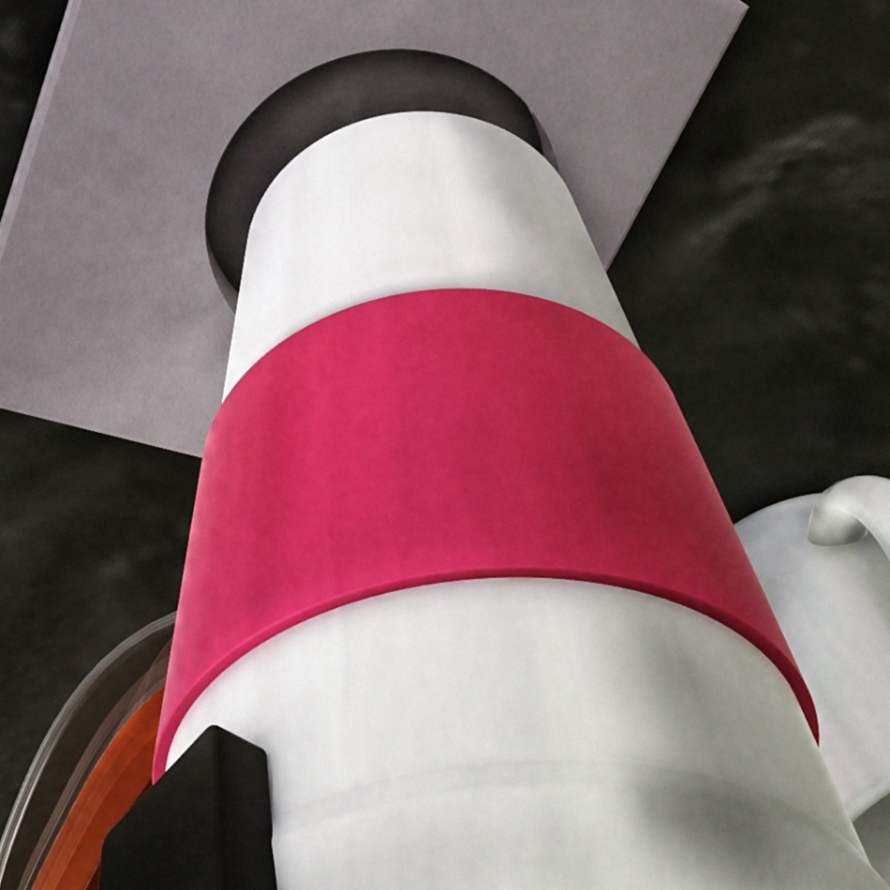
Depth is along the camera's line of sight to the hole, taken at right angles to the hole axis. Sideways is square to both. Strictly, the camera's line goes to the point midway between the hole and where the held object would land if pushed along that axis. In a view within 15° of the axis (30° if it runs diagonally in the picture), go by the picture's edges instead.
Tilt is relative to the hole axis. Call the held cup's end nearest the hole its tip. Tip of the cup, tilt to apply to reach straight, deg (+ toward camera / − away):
-6°

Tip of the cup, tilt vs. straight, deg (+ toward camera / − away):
6°

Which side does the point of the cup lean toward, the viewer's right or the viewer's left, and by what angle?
The viewer's right, 8°

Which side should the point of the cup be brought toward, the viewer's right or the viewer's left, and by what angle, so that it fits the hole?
The viewer's left, 8°

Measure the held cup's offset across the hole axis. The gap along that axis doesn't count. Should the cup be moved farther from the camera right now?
No

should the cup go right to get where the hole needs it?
no

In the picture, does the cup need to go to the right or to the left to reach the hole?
It needs to go to the left.
